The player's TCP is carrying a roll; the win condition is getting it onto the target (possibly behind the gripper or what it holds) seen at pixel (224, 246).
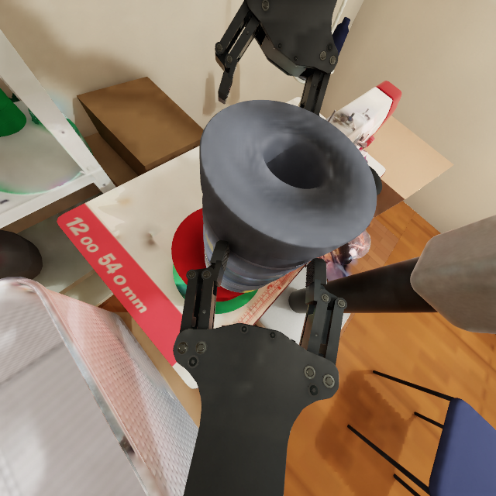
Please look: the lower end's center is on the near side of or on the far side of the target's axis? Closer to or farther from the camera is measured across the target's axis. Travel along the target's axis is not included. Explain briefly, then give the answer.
Lower end at (241, 256), target at (224, 246)
Gap along the axis ≈ 6.9 mm
Pushed straight on, it lands at (241, 257)
Its miss has a component of 3.8 px to the near side
Scale that way ≈ 0.54 px/mm
Offset = 3.8 / 0.54 = 7.0 mm
Final answer: near side

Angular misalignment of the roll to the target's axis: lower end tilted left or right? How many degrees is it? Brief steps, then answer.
Lower end at (241, 256)
50 mm back along its center line: (248, 244)
If it were straight, that would be at (247, 245)
The difference has a component of 0.3 px right
At about 0.69 px/mm, that's 0.3 / 0.69 = 0.4 mm
Its rear end leans asin(0.4 / 50) = 0° that way
Final answer: 0°

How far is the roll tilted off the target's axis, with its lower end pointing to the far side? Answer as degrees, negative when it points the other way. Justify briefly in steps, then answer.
If it were straight, the roll would be seen about 20° from end-on
It's seen about 22° from end-on
Its rear end leans 22 - 20 = 2° to the far side, so its lower end points to the near side
Final answer: -2
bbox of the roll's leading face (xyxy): [204, 224, 275, 292]
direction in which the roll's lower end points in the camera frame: [-0.22, 0.37, 0.90]
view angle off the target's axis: 21°
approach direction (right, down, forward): [-0.20, 0.34, 0.92]
